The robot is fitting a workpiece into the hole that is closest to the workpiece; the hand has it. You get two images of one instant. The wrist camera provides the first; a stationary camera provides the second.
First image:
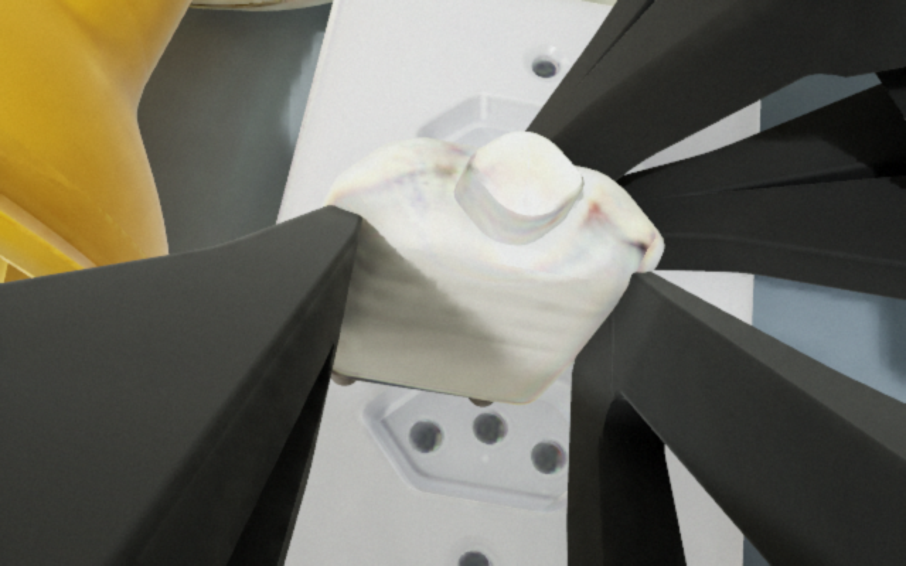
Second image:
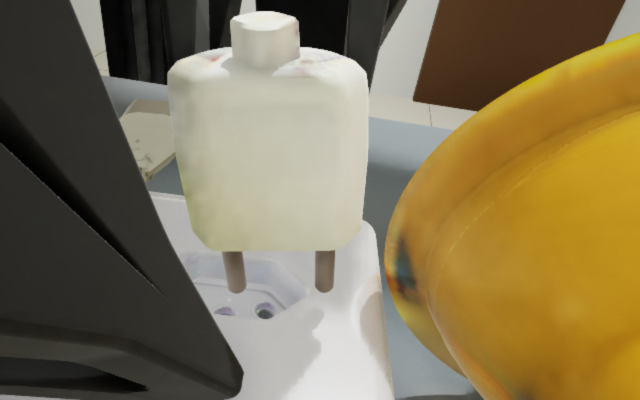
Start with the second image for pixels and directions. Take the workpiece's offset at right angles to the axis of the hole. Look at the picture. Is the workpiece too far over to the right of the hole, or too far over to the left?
right
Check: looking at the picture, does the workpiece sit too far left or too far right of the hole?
Too far right
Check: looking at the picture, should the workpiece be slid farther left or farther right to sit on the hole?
Farther left
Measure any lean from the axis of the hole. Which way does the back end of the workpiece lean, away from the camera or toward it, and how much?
Toward the camera, 3.3 degrees.
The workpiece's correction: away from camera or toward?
Away from the camera.
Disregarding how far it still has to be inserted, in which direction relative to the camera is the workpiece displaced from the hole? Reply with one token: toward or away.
toward
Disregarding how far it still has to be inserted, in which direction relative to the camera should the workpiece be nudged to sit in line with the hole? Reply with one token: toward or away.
away
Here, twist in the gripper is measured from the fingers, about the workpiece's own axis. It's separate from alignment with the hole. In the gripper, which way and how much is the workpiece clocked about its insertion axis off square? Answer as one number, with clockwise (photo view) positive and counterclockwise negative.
-3.0°
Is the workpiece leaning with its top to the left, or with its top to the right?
Top to the left
